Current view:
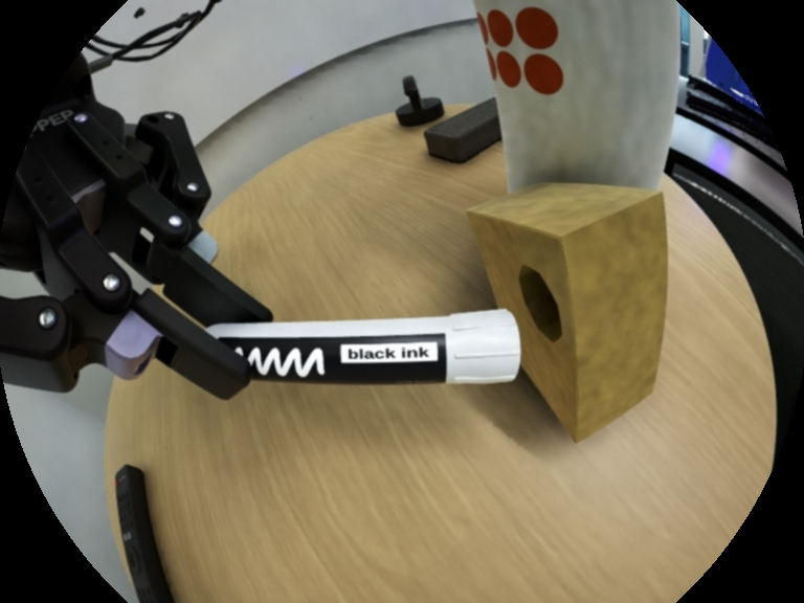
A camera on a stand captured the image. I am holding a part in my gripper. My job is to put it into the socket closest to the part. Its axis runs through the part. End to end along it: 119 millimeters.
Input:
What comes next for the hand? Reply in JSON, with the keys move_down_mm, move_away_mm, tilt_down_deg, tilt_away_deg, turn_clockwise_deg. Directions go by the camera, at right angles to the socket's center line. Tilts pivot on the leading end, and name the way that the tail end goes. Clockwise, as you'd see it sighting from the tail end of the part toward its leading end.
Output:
{"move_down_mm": -6.8, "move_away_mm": 0.9, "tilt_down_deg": 20, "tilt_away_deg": 6, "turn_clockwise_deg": 0}
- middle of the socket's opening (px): x=539, y=304
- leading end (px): x=509, y=345
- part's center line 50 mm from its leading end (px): x=324, y=352
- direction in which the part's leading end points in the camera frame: [1.00, -0.04, -0.07]
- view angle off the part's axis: 73°
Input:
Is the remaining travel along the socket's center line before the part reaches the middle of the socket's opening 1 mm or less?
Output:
no
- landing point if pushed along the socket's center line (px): x=550, y=325
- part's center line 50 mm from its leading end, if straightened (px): x=342, y=412
